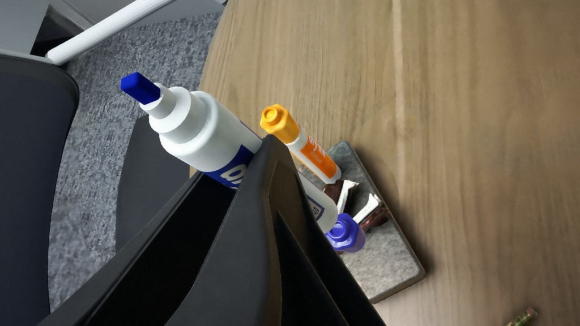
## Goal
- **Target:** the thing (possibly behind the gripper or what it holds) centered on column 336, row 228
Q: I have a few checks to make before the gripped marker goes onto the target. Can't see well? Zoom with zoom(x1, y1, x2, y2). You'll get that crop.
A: zoom(280, 170, 390, 280)
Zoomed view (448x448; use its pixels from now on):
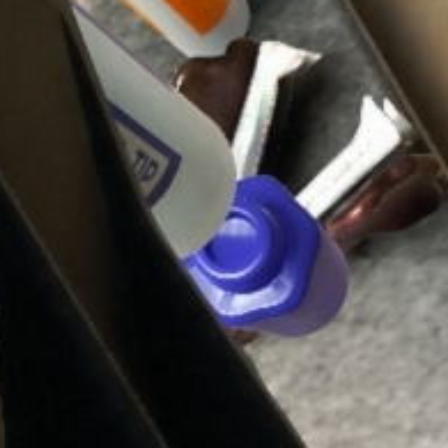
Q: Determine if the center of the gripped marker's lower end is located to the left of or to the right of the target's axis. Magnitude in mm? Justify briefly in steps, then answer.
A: Leading end at [158, 183], target at [229, 239]
Gap along the axis ≈ 32.0 mm
Pushed straight on, it lands at [247, 242]
Its miss has a component of 18.2 px to the right
Scale that way ≈ 7.86 px/mm
Offset = 18.2 / 7.86 = 2.3 mm
Answer: 2.3 mm right
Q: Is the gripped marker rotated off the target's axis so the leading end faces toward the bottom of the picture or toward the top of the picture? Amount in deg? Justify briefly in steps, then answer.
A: Leading end at [158, 183]
10 mm back along its center line: [123, 159]
If it were straight, that would be at [124, 161]
The difference has a component of 2.7 px toward the top of the picture
At about 9.64 px/mm, that's 2.7 / 9.64 = 0.3 mm
Its tail end leans asin(0.3 / 10) = 2° that way, so its leading end points toward the bottom of the picture
Answer: 2 degrees down
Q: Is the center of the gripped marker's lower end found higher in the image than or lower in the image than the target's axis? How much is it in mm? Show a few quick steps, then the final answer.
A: Leading end at [158, 183], target at [229, 239]
Gap along the axis ≈ 32.0 mm
Pushed straight on, it lands at [247, 242]
Its miss has a component of 4.6 px toward the bottom of the picture
Scale that way ≈ 8.08 px/mm
Offset = 4.6 / 8.08 = 0.6 mm
Answer: 0.6 mm lower
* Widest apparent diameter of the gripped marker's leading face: 166 px
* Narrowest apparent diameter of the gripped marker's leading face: 150 px
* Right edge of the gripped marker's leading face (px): [237, 175]
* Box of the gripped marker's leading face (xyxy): [82, 104, 237, 266]
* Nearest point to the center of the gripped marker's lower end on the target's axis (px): [137, 180]
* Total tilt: 2 degrees
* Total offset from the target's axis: 2.4 mm
